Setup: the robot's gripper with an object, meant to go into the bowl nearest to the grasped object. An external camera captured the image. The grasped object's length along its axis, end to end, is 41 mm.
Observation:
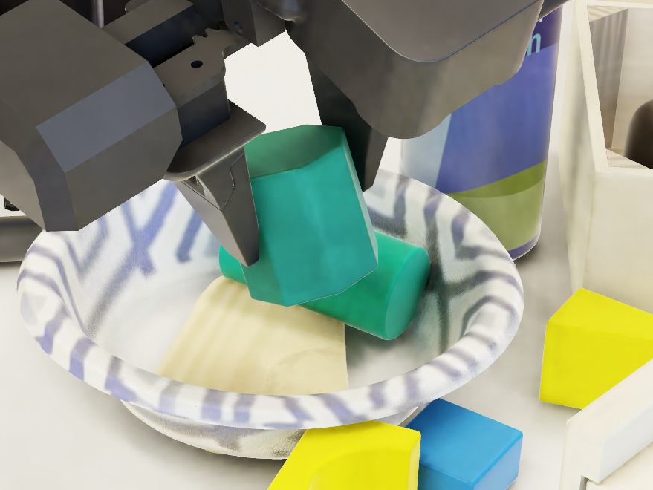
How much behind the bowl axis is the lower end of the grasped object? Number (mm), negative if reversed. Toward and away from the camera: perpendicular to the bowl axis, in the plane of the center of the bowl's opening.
-17
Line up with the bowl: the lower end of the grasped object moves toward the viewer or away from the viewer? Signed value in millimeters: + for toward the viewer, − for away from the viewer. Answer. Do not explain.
-17
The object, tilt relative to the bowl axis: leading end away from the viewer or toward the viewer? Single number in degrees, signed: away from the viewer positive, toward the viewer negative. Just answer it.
-6.8
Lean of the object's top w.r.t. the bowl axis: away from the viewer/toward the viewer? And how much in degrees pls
6.8 degrees away
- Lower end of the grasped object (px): (315, 273)
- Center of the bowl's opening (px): (273, 268)
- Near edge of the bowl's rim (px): (268, 393)
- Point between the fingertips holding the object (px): (302, 216)
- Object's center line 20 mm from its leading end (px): (296, 212)
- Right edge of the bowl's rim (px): (491, 275)
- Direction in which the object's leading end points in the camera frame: [0.29, 0.90, 0.34]
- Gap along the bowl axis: 9 mm
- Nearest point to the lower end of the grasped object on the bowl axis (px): (274, 242)
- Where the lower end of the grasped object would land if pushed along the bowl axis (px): (314, 300)
